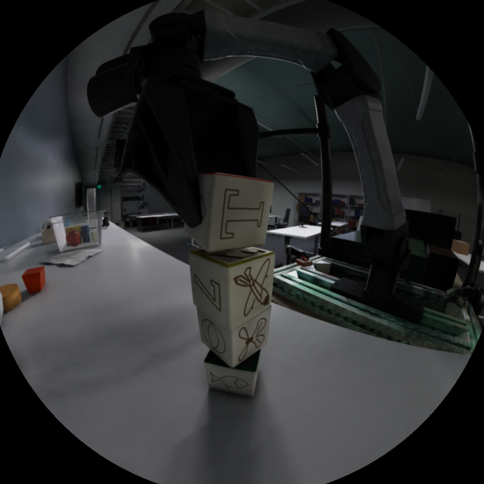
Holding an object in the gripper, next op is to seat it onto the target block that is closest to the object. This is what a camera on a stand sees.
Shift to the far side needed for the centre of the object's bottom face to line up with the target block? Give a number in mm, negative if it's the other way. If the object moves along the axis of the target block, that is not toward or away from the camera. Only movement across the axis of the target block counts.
-5.9
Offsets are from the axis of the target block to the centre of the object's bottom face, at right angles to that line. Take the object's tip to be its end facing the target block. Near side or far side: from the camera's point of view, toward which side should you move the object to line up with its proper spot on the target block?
Near side
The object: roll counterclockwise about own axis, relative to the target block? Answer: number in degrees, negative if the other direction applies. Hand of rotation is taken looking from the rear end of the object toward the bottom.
-9
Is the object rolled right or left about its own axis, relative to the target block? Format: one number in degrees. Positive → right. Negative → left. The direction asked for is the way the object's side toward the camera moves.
-9
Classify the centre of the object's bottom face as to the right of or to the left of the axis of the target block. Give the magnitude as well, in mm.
4.5 mm left
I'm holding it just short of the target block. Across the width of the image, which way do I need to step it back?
To the right.
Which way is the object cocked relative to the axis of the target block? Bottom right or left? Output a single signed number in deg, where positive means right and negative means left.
-5
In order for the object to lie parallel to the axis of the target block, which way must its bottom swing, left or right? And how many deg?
5 degrees right
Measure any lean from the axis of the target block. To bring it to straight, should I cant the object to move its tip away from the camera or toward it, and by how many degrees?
Tip toward the camera, 8°
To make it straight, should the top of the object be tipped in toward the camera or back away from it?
It should be tipped 8 degrees back away from the camera.
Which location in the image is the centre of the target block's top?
(231, 251)
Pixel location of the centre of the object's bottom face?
(222, 238)
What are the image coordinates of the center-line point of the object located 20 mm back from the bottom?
(226, 197)
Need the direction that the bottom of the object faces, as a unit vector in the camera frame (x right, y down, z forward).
[-0.12, 0.94, 0.32]
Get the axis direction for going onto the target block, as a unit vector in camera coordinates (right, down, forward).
[-0.02, 0.98, 0.21]
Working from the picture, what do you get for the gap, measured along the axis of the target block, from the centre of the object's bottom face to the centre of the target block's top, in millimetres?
5.0
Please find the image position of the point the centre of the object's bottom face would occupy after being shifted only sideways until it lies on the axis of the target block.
(231, 240)
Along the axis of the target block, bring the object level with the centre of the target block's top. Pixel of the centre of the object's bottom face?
(222, 248)
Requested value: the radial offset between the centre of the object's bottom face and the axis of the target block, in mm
7.4
